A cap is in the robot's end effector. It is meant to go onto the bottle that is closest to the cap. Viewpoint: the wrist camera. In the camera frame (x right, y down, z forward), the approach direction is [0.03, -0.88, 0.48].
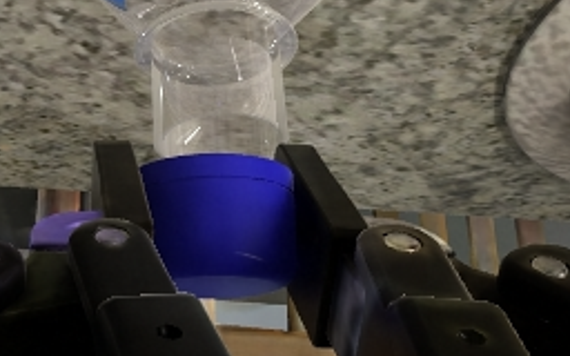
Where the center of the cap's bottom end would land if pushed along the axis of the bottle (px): [205, 136]

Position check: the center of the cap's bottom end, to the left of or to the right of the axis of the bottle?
Left

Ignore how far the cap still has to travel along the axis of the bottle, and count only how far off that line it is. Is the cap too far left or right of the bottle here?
left
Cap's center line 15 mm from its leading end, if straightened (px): [212, 256]

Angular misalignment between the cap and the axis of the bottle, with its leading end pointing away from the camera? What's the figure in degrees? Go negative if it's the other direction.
-7.9

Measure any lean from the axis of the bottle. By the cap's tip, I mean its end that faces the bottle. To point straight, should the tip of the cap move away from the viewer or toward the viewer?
away
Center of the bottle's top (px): [220, 142]
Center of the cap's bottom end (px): [208, 178]
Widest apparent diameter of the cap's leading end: 166 px
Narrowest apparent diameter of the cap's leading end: 48 px
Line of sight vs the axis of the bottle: 62.8 degrees

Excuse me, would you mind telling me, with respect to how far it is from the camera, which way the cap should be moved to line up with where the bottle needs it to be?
Farther from the camera

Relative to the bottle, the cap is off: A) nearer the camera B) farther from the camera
A

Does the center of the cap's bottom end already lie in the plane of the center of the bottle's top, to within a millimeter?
No
